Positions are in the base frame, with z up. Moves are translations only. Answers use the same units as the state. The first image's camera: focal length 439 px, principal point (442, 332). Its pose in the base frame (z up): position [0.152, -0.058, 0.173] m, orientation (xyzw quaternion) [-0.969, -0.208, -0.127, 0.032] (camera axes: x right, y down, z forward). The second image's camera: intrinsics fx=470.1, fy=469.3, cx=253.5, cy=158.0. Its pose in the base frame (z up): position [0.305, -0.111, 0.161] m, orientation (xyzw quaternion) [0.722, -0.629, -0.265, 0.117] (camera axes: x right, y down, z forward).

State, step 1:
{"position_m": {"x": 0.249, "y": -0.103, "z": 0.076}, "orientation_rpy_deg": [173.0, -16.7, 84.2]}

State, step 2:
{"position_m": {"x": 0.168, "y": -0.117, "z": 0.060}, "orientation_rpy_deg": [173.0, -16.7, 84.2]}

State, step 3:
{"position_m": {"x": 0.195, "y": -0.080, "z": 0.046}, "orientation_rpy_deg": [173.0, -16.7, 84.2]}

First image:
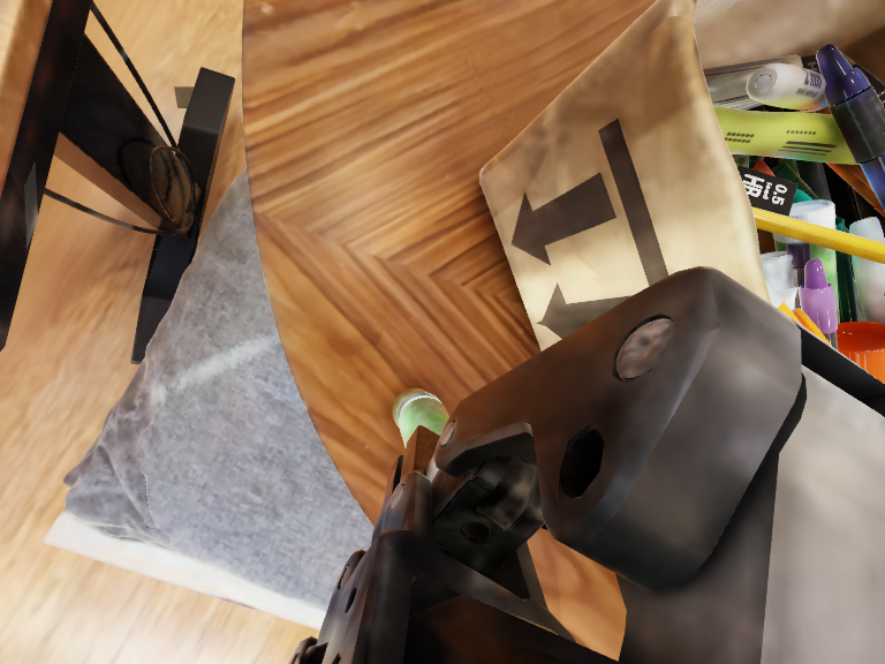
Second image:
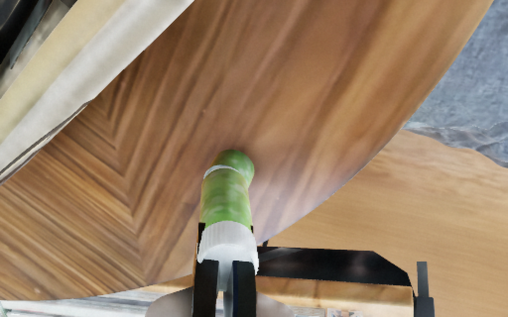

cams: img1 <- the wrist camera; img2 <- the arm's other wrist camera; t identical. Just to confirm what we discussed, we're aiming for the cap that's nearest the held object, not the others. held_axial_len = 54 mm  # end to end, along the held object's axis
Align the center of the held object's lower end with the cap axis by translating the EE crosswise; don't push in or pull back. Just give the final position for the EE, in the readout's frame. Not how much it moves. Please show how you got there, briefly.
Now at {"x": 0.195, "y": -0.080, "z": 0.046}
Move by {"x": 0.001, "y": -0.001, "z": 0.000}
x: 0.195 + 0.001 = 0.196
y: -0.080 - 0.001 = -0.081
z: 0.046 + 0.000 = 0.046
Final answer: {"x": 0.196, "y": -0.081, "z": 0.046}
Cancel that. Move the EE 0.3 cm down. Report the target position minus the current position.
{"x": 0.000, "y": 0.000, "z": -0.003}
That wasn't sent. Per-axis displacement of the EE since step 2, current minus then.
{"x": 0.027, "y": 0.037, "z": -0.014}
